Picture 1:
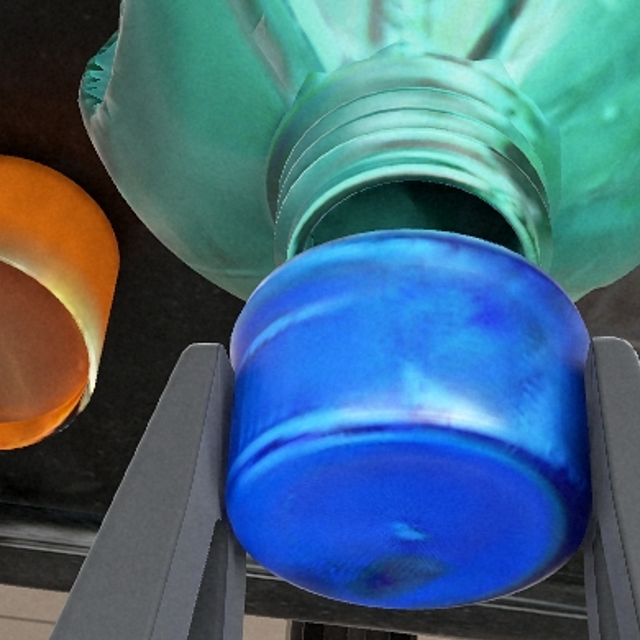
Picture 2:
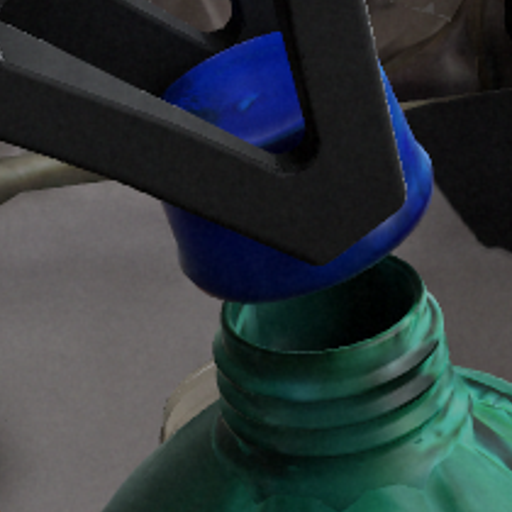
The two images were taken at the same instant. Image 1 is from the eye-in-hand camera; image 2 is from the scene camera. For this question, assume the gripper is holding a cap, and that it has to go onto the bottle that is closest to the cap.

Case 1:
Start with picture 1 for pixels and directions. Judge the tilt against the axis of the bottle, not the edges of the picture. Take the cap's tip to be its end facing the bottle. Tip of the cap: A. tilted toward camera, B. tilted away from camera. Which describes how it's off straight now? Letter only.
A
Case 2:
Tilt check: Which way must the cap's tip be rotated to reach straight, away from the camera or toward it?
The tip must be rotated 12° away from the camera.
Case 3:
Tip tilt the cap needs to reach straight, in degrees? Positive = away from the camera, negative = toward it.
+12°
